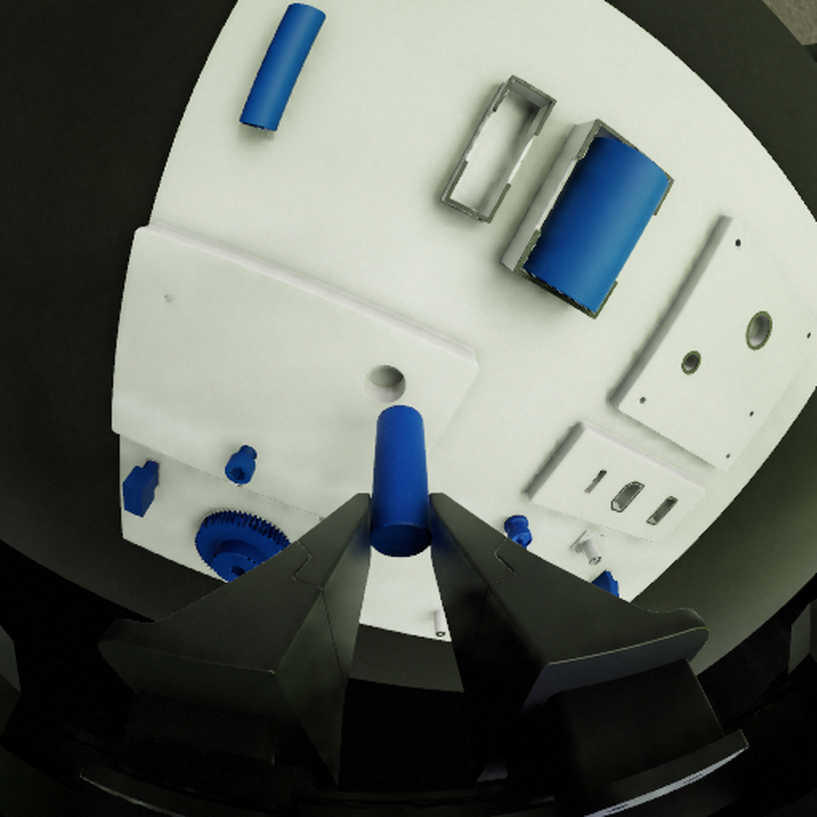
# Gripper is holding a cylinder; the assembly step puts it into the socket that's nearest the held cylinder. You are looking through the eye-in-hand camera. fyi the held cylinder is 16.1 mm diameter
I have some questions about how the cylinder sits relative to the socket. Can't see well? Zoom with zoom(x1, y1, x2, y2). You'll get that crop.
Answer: zoom(290, 340, 530, 580)
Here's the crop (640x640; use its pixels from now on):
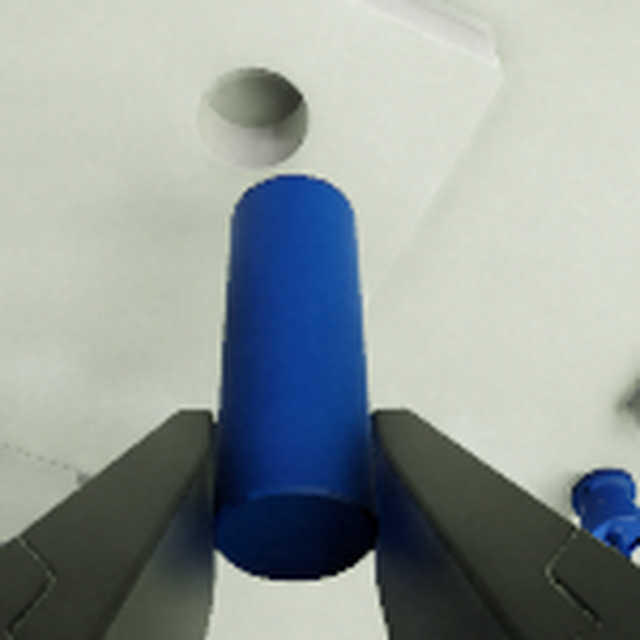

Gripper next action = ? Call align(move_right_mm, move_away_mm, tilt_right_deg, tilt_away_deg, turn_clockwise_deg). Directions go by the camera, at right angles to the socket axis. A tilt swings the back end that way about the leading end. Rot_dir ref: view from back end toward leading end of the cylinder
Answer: align(-6.2, -1.3, 0, -6, 0)

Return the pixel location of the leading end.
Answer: x=293, y=222

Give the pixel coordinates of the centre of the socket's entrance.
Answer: x=251, y=120

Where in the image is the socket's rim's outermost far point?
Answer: x=250, y=169

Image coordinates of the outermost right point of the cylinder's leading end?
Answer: x=356, y=224

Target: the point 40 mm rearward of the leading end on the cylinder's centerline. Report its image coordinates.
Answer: x=294, y=466

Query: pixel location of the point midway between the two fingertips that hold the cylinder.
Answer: x=295, y=436

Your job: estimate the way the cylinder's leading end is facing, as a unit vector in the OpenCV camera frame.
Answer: [-0.02, -0.59, 0.81]

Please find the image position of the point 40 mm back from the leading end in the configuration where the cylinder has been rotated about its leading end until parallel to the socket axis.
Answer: x=294, y=436

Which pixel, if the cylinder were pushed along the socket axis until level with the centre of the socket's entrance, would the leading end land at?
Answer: x=293, y=129
